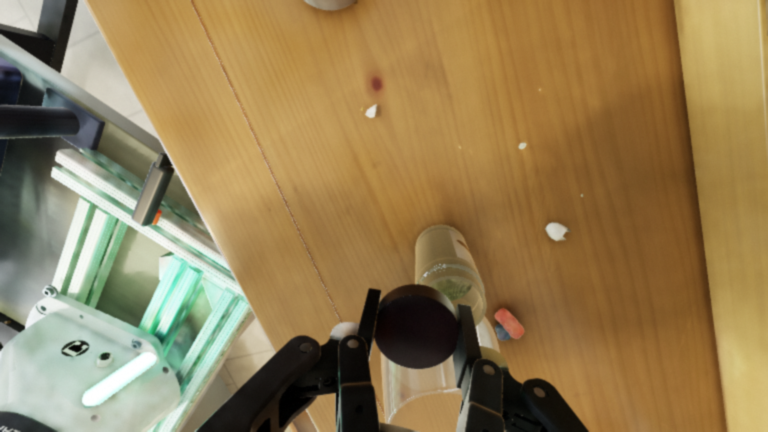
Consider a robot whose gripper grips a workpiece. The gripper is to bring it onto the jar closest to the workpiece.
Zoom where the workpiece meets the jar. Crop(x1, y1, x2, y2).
crop(280, 200, 510, 430)
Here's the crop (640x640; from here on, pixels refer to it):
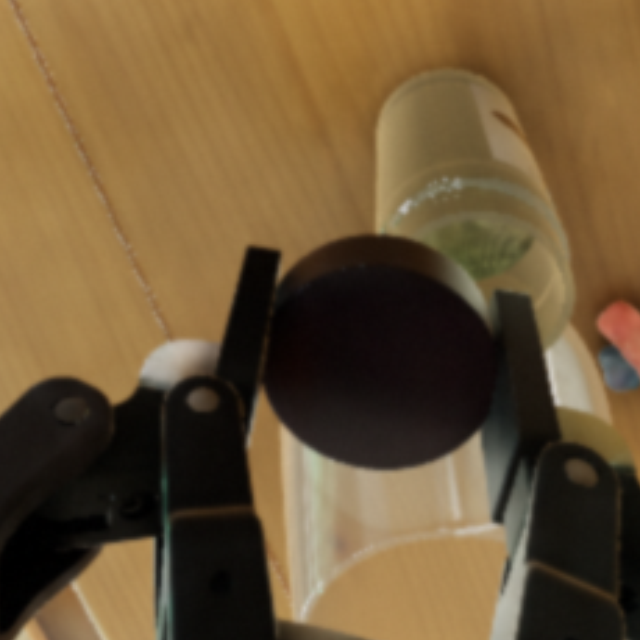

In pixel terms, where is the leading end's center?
x=377, y=333

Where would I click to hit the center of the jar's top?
x=477, y=295

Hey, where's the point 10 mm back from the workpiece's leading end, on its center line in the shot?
x=377, y=366

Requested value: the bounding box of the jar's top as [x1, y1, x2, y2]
[384, 212, 573, 373]

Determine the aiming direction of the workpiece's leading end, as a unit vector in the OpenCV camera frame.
[0.10, -0.27, 0.96]

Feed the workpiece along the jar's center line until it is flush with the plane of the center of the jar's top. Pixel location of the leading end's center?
x=377, y=304

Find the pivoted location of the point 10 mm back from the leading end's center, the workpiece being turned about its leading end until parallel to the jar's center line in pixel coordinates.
x=377, y=367

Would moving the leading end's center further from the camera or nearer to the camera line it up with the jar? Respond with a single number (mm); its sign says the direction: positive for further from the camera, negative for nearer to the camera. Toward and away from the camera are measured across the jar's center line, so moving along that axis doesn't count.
-1.1

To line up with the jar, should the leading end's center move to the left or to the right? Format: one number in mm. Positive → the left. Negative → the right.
-20.5

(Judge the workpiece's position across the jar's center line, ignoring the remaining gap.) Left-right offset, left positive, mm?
20.5 mm
